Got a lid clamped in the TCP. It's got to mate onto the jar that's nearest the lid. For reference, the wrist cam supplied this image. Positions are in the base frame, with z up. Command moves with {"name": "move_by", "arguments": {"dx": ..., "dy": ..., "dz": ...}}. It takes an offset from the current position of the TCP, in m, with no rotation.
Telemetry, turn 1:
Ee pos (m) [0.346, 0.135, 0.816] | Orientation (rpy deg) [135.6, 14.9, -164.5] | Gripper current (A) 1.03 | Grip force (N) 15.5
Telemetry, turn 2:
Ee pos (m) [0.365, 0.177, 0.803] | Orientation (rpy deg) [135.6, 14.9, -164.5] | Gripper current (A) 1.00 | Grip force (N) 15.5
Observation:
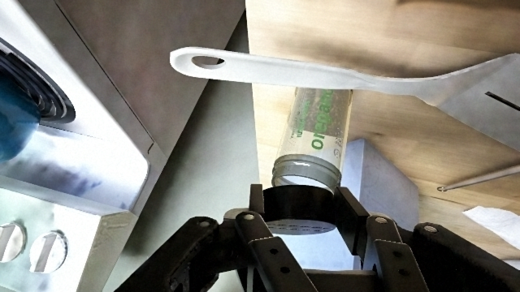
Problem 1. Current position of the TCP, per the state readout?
[0.365, 0.177, 0.803]
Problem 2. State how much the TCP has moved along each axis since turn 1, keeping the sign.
[0.019, 0.042, -0.013]
